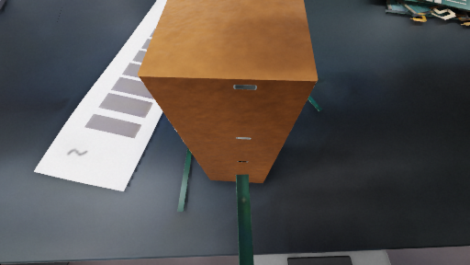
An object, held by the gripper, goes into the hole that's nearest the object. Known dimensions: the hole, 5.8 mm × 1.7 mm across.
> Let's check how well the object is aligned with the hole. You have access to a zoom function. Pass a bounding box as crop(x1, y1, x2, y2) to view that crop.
crop(160, 90, 330, 260)
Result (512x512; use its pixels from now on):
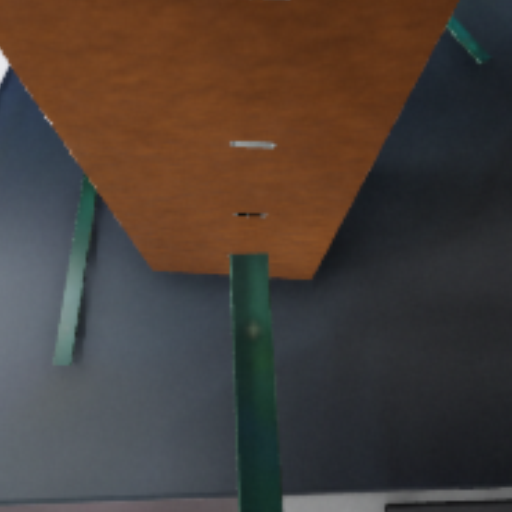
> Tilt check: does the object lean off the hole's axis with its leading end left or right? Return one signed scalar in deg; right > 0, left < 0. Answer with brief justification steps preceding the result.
Leading end at [248, 254]
20 mm back along its center line: [256, 422]
If it were straight, that would be at [240, 424]
The difference has a component of 16.1 px right
At about 8.43 px/mm, that's 16.1 / 8.43 = 1.9 mm
Its back end leans asin(1.9 / 20) = 5° that way, so its leading end points left
Answer: -5
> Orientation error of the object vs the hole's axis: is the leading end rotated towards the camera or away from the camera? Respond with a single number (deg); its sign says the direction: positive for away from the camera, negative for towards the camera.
-7
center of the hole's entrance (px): [252, 144]
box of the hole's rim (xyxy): [232, 141, 273, 147]
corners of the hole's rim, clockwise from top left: [232, 141], [273, 143], [272, 147], [233, 146]
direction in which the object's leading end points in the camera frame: [-0.04, -0.94, 0.34]
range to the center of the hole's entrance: 8.1 cm
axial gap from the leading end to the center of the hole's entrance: 16.1 mm
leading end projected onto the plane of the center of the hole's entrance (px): [253, 144]
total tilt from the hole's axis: 9°
